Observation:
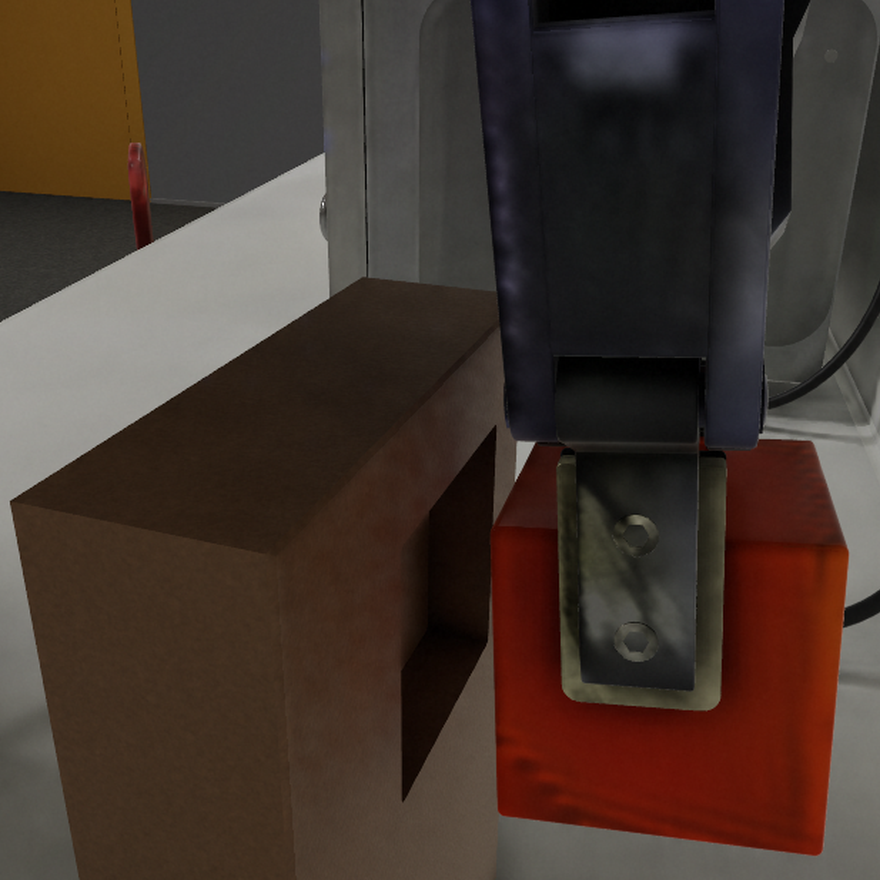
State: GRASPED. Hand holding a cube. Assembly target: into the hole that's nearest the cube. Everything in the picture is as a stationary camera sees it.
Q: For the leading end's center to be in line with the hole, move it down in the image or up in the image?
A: down
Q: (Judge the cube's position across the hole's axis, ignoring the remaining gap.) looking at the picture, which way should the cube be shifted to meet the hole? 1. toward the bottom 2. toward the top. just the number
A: 1
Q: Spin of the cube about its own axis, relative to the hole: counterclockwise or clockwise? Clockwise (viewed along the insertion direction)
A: clockwise
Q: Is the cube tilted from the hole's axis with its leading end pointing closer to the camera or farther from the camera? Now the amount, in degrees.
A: 2 deg closer
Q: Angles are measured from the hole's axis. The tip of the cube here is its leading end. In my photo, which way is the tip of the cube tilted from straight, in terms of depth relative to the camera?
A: Toward the camera
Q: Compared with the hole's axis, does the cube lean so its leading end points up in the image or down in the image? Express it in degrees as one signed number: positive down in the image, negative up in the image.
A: 7
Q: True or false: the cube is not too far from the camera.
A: True
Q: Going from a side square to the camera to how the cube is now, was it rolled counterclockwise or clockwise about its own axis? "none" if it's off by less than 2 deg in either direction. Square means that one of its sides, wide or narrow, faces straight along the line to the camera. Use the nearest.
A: counterclockwise
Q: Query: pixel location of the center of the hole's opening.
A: [452, 603]
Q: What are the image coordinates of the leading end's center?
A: [519, 607]
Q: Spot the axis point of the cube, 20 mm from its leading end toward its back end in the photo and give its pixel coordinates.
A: [636, 616]
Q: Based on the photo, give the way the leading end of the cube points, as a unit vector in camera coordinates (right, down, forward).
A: [-0.97, -0.04, 0.25]
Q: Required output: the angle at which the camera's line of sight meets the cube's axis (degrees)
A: 81
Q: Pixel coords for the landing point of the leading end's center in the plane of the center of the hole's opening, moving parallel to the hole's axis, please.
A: [436, 590]
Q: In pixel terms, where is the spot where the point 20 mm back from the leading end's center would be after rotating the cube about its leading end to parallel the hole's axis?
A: [634, 631]
